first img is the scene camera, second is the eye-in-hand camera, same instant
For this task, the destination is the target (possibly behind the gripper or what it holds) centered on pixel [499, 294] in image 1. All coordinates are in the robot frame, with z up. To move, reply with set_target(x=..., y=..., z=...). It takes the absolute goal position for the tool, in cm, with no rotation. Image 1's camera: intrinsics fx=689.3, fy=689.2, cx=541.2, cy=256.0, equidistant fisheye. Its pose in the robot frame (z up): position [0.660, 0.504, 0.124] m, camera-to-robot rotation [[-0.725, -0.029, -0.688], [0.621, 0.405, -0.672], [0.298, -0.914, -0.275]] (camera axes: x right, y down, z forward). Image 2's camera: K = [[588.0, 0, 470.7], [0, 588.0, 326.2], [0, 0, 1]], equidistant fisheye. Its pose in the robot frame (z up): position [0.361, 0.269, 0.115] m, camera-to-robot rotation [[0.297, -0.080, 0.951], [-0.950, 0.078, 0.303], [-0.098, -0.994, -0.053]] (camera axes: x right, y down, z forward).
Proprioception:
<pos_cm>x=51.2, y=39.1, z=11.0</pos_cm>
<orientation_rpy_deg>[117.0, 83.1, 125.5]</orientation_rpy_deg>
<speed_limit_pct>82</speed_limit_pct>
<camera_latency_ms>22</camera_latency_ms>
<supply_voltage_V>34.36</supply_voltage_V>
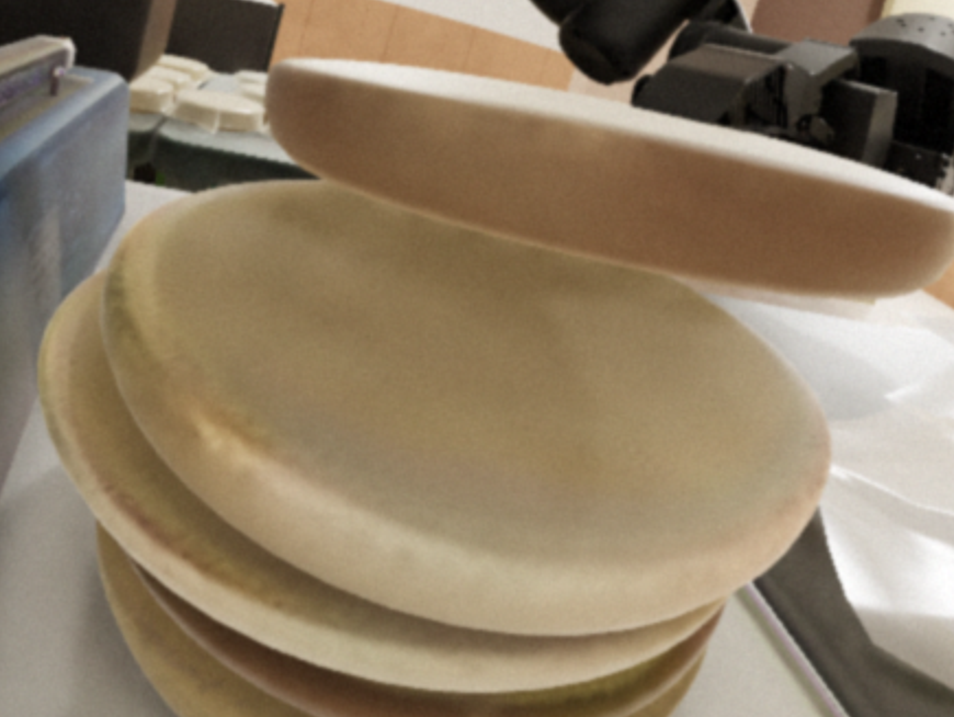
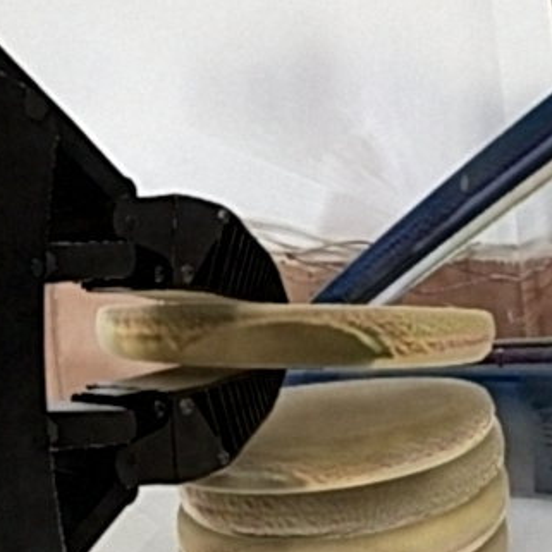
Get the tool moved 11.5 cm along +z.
set_target(x=51.2, y=39.1, z=22.5)
